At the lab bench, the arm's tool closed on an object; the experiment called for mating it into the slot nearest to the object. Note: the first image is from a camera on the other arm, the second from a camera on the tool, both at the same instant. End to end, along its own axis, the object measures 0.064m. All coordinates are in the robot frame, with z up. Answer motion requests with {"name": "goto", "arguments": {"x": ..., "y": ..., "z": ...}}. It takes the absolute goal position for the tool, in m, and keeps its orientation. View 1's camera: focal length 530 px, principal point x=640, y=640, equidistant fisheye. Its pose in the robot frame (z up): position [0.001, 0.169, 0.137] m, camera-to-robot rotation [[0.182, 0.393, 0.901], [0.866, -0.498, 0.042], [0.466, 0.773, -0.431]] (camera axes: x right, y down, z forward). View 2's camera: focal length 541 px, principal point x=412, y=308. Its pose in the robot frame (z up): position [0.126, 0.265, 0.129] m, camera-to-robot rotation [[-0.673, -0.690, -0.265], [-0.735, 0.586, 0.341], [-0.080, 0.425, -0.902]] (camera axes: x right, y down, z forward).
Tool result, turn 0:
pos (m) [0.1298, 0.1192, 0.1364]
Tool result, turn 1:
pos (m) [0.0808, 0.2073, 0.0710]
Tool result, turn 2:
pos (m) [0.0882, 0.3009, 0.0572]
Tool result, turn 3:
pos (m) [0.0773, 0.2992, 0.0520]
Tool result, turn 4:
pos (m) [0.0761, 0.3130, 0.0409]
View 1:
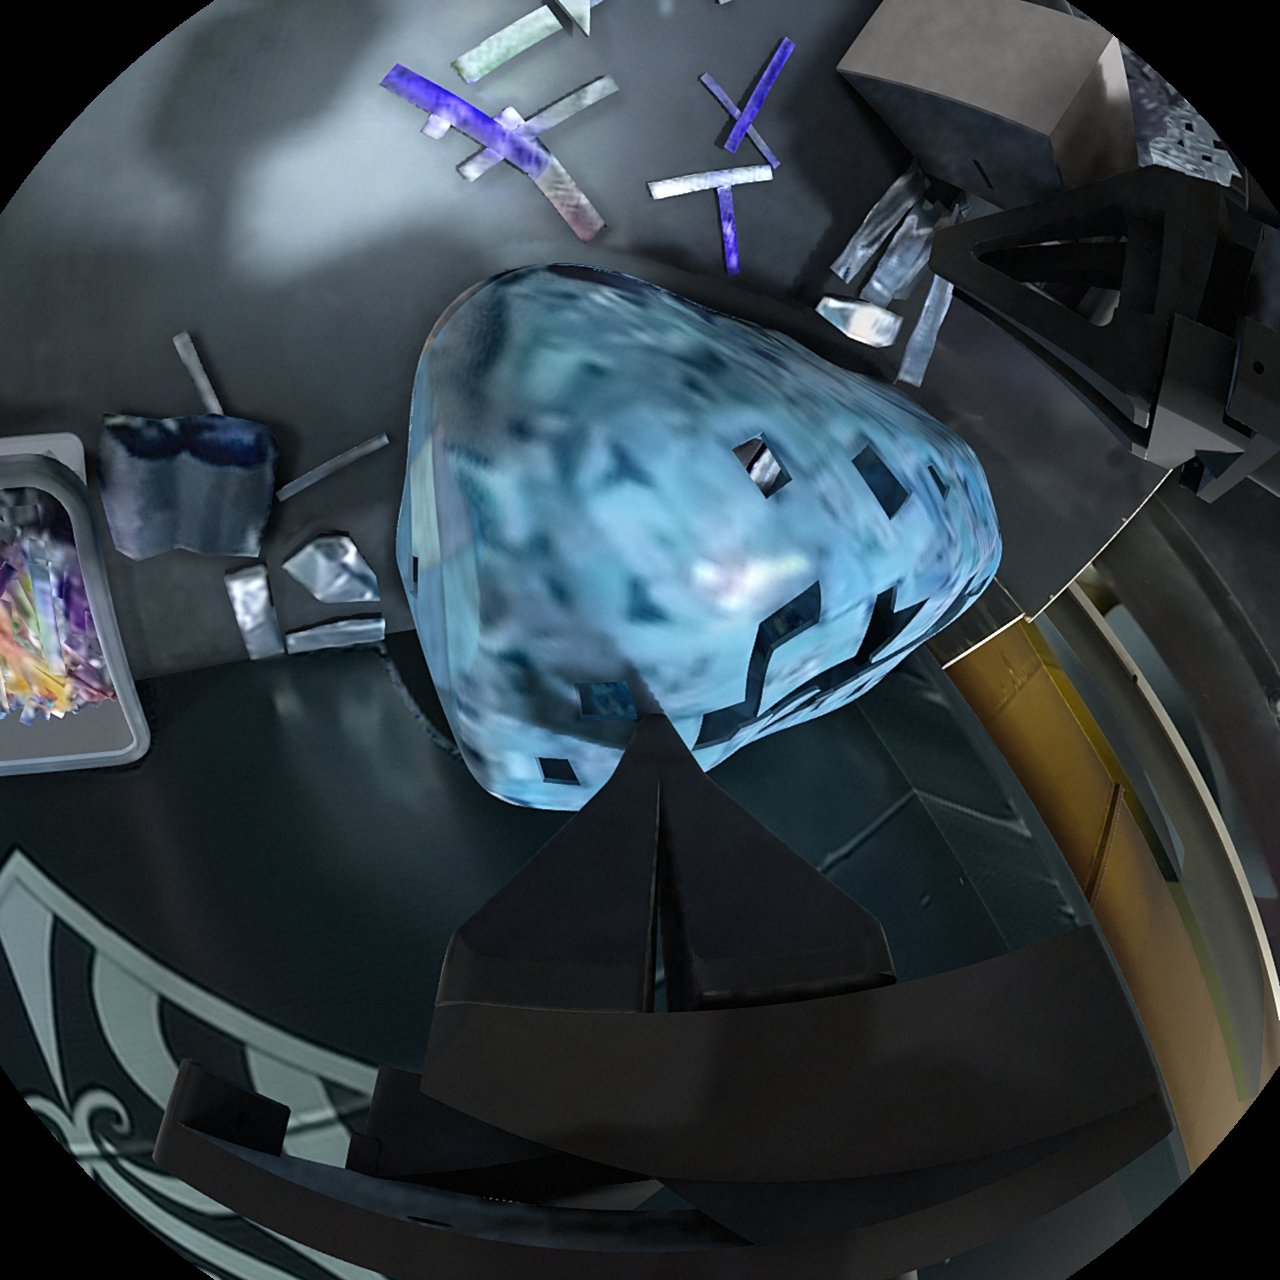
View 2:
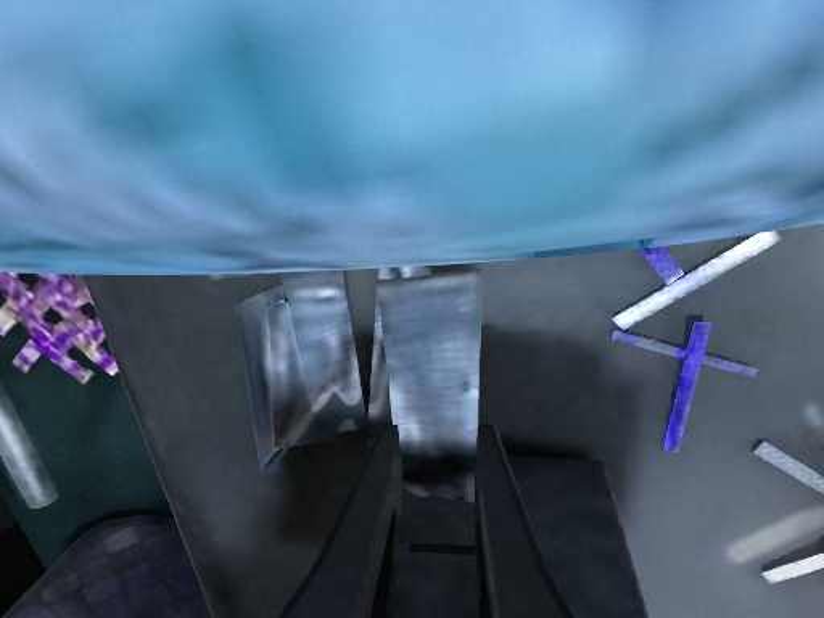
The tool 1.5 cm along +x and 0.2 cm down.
{"name": "goto", "arguments": {"x": 0.0911, "y": 0.3130, "z": 0.0389}}
